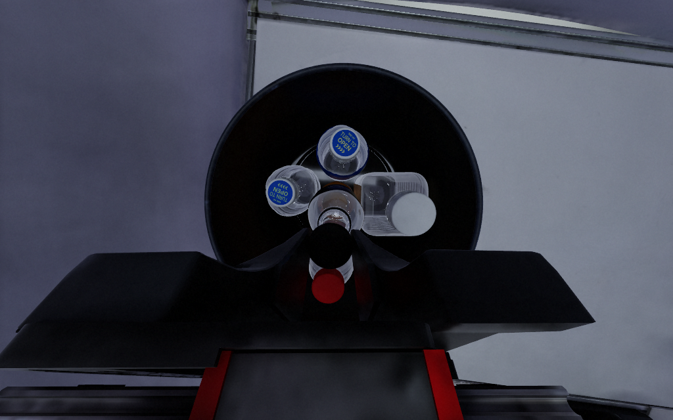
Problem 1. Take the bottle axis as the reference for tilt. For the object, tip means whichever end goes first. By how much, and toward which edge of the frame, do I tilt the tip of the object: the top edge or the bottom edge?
12° toward the top edge
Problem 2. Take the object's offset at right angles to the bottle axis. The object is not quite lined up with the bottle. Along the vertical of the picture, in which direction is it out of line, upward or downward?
Downward
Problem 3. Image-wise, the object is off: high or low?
Low
